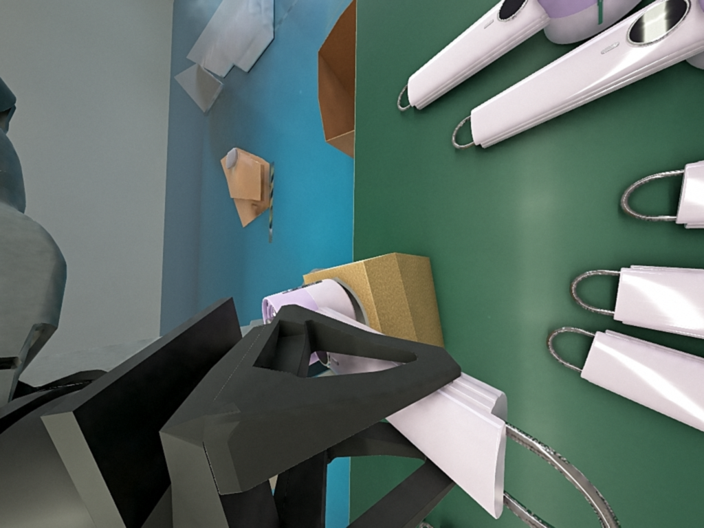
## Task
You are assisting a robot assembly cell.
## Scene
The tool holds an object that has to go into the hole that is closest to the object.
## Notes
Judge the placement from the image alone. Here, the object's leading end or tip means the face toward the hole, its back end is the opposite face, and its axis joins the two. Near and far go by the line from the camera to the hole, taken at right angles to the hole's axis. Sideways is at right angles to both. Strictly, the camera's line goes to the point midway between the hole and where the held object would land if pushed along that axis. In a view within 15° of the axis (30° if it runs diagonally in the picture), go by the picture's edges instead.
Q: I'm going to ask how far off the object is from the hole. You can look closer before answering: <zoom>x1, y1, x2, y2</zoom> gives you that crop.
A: <zoom>280, 230, 440, 390</zoom>
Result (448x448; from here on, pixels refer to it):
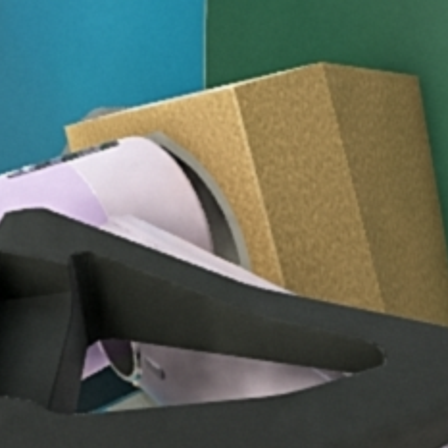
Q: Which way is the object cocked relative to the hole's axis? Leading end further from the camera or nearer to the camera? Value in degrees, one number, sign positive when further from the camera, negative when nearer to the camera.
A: -2
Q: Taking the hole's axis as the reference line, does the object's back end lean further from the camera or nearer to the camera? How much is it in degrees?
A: further, 2°
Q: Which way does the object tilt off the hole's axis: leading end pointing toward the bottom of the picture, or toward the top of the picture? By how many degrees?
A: down, 1°
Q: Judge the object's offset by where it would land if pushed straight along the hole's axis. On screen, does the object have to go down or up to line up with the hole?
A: Down
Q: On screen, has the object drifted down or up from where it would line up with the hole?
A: Up
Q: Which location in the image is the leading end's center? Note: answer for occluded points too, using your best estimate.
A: (158, 224)
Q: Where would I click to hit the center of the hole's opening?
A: (173, 244)
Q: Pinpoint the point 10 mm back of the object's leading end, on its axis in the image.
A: (133, 235)
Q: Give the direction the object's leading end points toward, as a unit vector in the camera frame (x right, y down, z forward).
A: [0.78, -0.22, 0.58]
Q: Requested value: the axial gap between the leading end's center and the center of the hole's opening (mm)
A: 4.4 mm
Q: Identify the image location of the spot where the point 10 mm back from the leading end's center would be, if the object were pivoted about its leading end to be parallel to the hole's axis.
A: (134, 235)
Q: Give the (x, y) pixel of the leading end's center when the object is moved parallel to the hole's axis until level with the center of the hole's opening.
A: (168, 220)
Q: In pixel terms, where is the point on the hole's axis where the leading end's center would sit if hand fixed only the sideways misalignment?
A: (163, 248)
